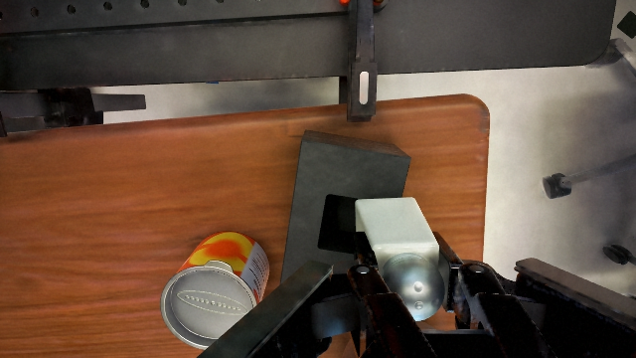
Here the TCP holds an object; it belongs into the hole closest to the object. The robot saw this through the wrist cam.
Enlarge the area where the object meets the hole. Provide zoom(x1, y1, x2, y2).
zoom(250, 118, 490, 358)
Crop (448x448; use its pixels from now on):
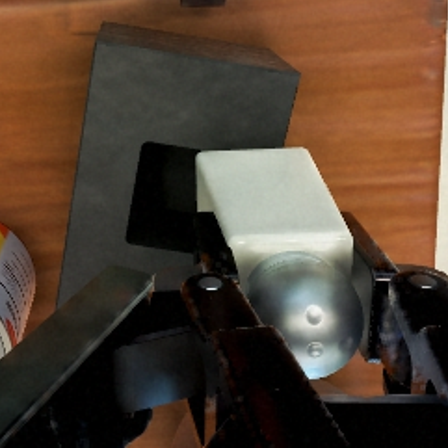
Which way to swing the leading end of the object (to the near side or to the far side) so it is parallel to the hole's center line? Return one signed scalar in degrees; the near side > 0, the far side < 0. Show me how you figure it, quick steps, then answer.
If it were straight, the object would be seen about 25° from end-on
It's seen about 24° from end-on
Its back end leans 25 - 24 = 1° to the near side, so its leading end points to the far side
=> 1
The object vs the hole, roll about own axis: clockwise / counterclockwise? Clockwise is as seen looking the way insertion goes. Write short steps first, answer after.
Across its leading end, its midline runs from (196,202) to (306,198)
Matched to the hole, that would run from (197,191) to (305,209)
So it's rolled about 12° counterclockwise
=> counterclockwise
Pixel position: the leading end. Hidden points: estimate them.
(251,200)
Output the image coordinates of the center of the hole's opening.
(188,201)
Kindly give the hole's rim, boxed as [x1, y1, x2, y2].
[124, 140, 254, 259]
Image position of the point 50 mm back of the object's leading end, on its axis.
(284,278)
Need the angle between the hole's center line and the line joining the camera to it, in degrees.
24°
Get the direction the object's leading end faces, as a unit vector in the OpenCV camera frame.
[0.03, -0.25, 0.97]
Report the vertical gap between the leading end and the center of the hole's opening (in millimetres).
9.1 mm
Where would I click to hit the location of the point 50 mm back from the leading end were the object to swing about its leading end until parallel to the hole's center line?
(287,280)
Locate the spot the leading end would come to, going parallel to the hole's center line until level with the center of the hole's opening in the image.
(246,190)
